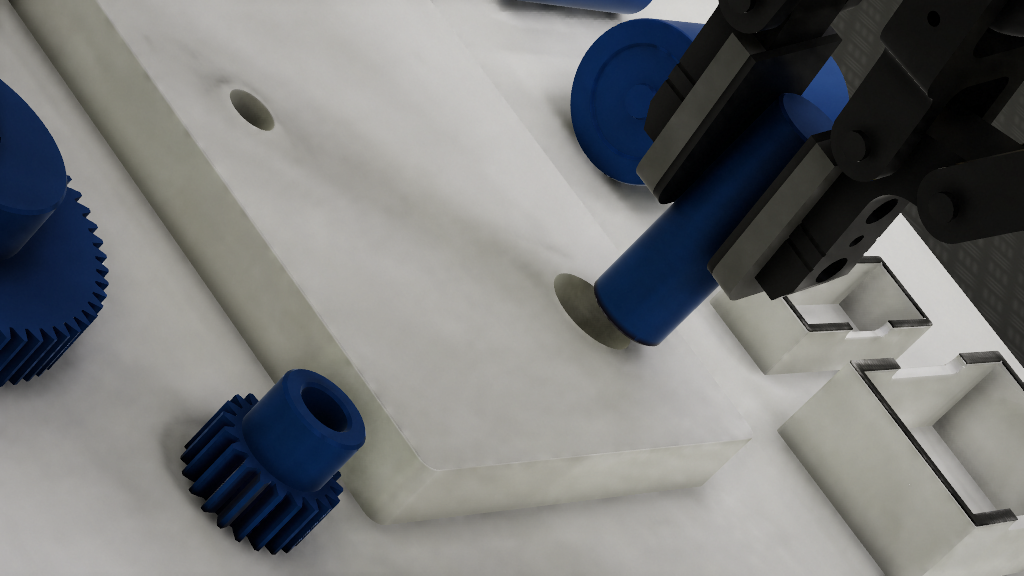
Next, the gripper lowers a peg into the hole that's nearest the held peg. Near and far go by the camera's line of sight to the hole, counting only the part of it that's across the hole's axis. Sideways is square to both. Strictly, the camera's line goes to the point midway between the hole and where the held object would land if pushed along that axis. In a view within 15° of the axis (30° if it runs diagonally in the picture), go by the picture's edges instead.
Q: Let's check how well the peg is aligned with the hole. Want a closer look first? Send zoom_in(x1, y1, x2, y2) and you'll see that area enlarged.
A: zoom_in(510, 10, 900, 400)
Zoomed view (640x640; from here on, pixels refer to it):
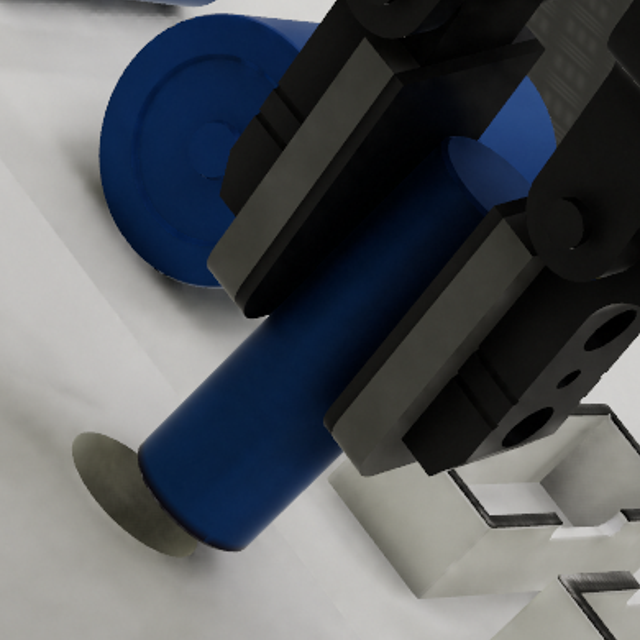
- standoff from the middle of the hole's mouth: 4.1 mm

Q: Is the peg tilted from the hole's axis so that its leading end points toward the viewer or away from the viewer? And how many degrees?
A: 1 deg away
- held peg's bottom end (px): [191, 498]
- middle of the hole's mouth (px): [135, 493]
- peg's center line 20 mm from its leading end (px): [315, 375]
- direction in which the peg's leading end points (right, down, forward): [-0.63, 0.64, 0.43]
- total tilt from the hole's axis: 1 deg
